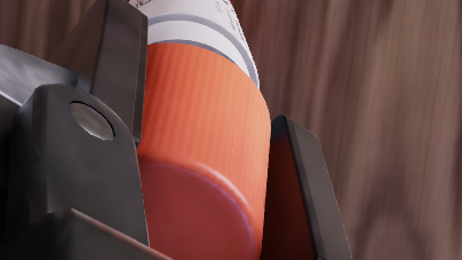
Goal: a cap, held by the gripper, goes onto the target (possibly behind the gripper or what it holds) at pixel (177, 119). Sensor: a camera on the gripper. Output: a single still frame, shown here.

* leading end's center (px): [174, 124]
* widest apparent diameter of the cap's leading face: 193 px
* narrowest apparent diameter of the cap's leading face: 157 px
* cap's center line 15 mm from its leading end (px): [161, 191]
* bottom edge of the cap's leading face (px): [181, 200]
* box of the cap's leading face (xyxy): [78, 41, 270, 200]
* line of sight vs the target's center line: 13°
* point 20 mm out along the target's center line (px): [176, 156]
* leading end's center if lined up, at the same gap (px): [177, 128]
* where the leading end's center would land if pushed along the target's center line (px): [175, 115]
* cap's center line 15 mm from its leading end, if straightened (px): [173, 153]
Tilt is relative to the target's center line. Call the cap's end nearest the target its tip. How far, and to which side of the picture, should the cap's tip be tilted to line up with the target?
7° to the left
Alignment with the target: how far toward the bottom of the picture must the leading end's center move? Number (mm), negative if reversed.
+0.6
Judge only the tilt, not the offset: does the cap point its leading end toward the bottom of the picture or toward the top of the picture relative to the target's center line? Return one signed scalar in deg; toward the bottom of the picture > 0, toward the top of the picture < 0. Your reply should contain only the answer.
-21
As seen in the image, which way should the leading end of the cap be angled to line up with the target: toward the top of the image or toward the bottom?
bottom
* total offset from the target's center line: 0.7 mm
